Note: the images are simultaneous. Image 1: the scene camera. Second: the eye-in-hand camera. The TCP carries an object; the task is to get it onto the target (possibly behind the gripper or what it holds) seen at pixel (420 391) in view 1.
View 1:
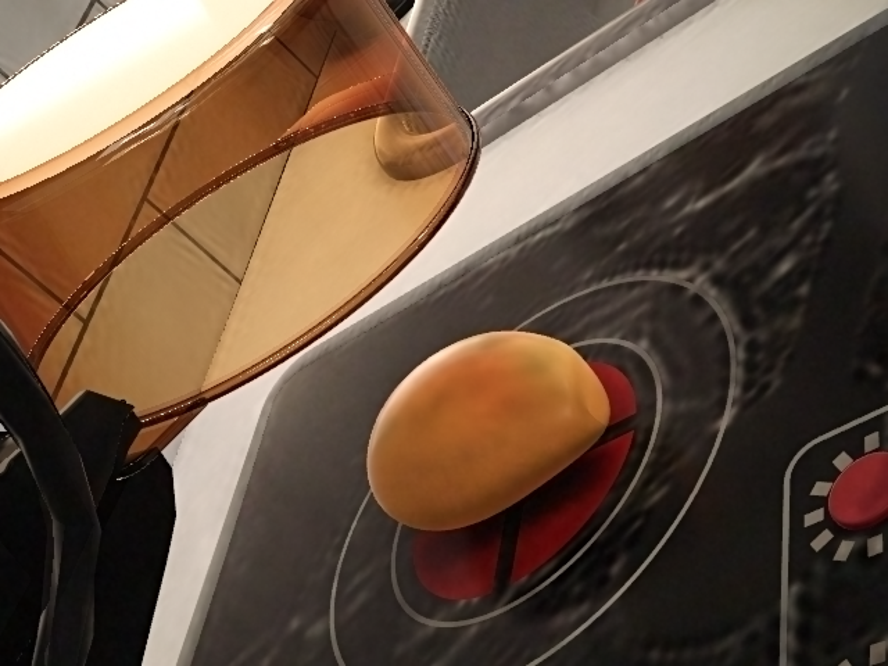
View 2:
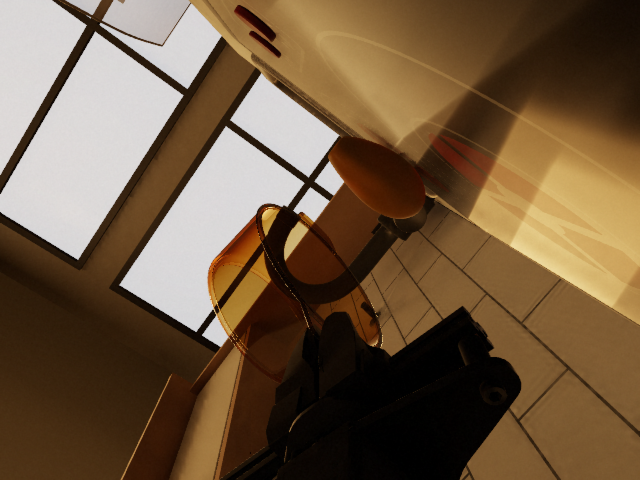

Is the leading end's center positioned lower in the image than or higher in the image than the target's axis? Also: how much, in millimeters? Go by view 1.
lower, 3 mm
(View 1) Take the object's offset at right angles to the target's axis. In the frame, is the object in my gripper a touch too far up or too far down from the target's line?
down
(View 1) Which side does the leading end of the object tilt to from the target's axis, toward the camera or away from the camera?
away
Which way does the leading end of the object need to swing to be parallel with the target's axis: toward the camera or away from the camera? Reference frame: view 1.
toward
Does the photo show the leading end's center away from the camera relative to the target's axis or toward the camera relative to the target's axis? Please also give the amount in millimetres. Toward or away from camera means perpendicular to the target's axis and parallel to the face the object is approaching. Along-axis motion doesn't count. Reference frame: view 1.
away, 1 mm
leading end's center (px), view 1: x=247, y=261
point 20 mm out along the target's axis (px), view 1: x=337, y=317
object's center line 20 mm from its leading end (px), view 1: x=179, y=160
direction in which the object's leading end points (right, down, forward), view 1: [0.48, 0.76, 0.43]
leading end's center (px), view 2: x=324, y=273
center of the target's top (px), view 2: x=367, y=204
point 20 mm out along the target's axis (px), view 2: x=340, y=239
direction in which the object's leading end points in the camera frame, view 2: [0.74, -0.62, -0.26]
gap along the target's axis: 37 mm
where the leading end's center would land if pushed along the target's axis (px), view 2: x=373, y=209
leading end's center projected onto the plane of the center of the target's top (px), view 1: x=405, y=402
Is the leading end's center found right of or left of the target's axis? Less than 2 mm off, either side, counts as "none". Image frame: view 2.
right
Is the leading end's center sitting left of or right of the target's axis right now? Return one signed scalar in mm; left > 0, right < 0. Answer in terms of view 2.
-3
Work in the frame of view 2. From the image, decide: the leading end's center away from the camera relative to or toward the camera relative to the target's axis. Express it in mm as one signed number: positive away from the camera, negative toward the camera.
0
